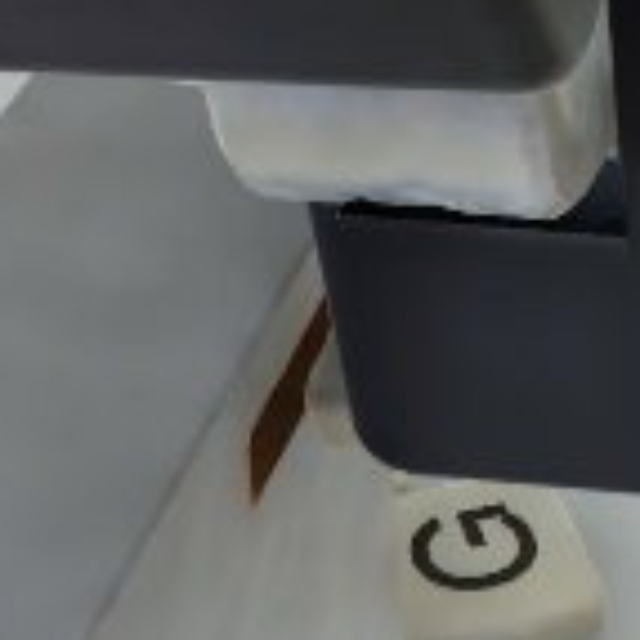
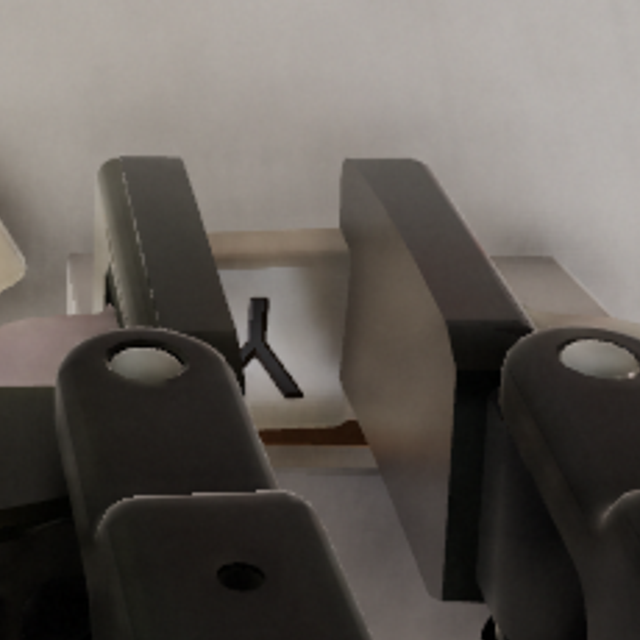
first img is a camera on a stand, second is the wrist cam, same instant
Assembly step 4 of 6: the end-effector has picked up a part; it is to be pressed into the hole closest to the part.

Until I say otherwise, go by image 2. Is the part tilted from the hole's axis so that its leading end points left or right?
Left

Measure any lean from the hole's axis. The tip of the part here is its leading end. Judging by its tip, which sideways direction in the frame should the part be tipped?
Right

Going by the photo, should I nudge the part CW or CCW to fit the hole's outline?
Nudge it 5° CW.

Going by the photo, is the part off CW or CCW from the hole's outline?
It's off 5° CCW.

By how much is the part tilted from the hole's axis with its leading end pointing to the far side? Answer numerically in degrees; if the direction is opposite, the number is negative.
+16

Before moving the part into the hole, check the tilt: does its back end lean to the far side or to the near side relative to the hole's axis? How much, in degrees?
Near side, 16°

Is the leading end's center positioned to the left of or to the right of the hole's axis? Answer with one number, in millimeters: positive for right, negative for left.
-4.0

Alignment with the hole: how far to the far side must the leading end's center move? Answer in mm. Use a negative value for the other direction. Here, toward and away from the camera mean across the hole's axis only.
+1.8

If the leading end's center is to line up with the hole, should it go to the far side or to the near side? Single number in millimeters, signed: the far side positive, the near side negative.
+1.8
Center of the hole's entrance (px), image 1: [305, 370]
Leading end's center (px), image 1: [349, 320]
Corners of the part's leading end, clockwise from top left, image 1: [379, 200], [400, 251], [317, 448], [292, 397]
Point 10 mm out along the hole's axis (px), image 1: [454, 397]
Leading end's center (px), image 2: [241, 419]
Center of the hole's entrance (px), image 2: [285, 431]
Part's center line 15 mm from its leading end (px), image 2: [251, 282]
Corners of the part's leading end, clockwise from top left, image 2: [135, 408], [337, 400], [350, 431], [143, 439]
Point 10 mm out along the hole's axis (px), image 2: [287, 328]
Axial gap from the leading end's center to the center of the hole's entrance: 1.6 mm
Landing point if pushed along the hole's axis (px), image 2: [241, 436]
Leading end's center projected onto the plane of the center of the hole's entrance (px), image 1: [326, 315]

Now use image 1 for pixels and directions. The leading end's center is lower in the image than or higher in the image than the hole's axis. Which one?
Higher

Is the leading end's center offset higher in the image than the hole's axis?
Yes
